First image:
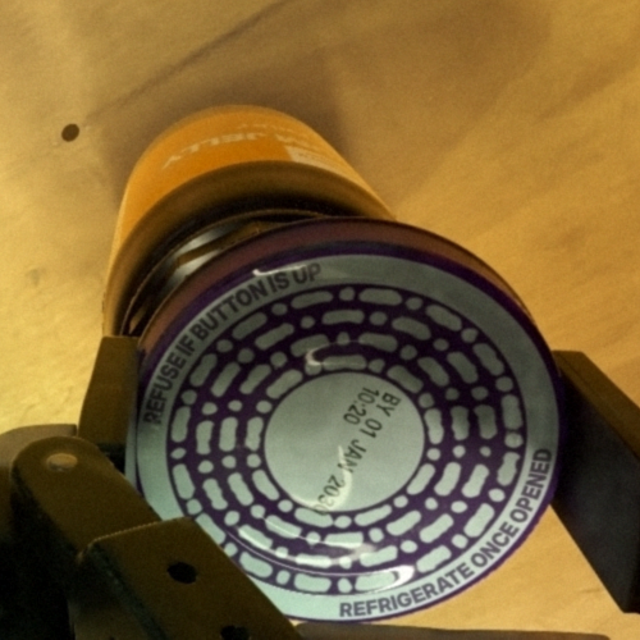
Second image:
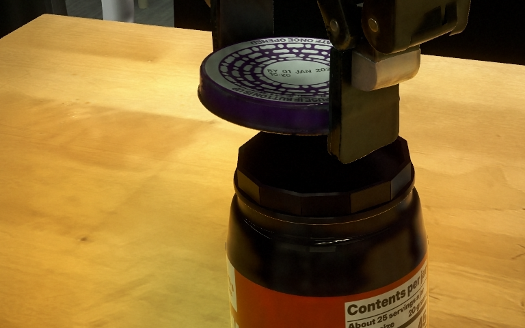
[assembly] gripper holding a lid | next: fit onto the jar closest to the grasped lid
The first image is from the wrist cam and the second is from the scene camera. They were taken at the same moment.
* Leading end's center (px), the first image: (335, 414)
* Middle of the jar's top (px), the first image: (285, 388)
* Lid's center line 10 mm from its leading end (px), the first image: (346, 450)
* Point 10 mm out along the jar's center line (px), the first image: (292, 412)
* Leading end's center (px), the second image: (298, 95)
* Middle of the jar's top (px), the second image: (323, 154)
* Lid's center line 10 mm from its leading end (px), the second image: (299, 66)
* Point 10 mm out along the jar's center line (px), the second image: (321, 127)
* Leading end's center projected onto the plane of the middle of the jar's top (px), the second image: (301, 153)
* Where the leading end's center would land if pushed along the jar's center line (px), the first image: (314, 360)
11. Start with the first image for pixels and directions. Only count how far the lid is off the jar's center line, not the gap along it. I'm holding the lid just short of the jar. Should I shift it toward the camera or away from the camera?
I should shift it away from the camera.
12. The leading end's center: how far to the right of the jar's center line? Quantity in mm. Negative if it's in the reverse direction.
+6.6
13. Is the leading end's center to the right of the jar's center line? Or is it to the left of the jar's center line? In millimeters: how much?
Right, 6.6 mm
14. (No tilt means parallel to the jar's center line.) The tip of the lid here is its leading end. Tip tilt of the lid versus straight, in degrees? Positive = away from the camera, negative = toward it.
-5°
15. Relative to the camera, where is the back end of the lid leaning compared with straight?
Away from the camera
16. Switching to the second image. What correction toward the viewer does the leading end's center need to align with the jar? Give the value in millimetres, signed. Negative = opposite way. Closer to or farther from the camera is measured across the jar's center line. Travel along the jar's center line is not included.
+1.3
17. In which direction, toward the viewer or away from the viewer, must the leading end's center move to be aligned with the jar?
Toward
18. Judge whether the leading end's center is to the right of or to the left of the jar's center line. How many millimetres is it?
Left, 7.3 mm
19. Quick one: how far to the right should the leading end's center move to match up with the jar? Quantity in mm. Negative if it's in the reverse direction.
+7.3
